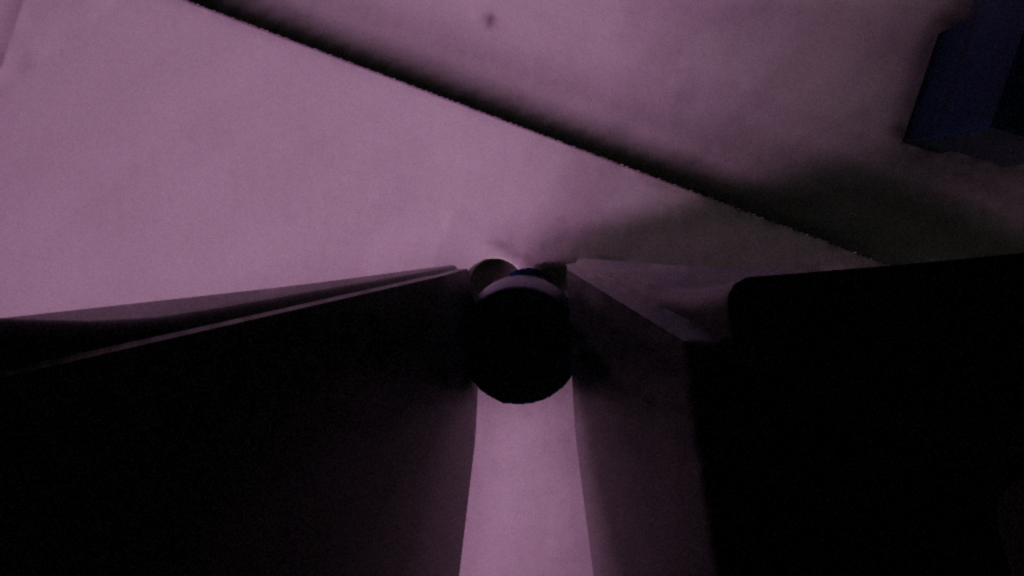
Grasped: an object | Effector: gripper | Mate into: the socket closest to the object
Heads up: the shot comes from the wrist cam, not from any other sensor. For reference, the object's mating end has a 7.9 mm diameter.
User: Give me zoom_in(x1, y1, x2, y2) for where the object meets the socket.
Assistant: zoom_in(430, 190, 680, 440)
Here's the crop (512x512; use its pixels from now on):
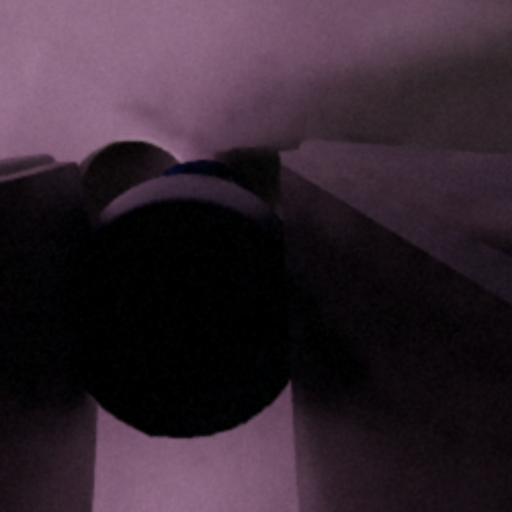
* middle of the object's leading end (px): (201, 217)
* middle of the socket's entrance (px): (131, 204)
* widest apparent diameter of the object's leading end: 122 px
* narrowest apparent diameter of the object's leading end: 117 px
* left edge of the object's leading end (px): (140, 217)
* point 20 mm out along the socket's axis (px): (119, 226)
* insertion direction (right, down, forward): [0.01, -0.06, 1.00]
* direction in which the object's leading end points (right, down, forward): [0.05, -0.17, 0.98]
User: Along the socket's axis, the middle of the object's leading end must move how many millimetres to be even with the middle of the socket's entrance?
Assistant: Hard to tell when looking along the axis: probably 0 to 10 mm. A look from the side would help.
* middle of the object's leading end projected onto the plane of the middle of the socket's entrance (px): (201, 214)
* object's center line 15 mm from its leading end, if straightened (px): (203, 235)
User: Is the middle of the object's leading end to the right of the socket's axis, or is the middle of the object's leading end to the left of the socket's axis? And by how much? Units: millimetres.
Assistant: right, 4.7 mm
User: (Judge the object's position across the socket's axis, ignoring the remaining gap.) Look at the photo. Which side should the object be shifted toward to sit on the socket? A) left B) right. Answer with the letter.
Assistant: A
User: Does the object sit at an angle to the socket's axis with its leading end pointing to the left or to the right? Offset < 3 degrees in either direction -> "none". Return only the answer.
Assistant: none
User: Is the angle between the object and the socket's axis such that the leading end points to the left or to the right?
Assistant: right
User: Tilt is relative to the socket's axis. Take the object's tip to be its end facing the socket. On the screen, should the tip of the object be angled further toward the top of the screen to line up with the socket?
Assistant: No
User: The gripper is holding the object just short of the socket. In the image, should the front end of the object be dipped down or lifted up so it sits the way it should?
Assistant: down
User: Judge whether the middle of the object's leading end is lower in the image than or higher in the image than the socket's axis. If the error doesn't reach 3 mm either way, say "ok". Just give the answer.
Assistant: ok
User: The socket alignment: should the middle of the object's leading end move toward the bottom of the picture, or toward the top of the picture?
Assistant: up
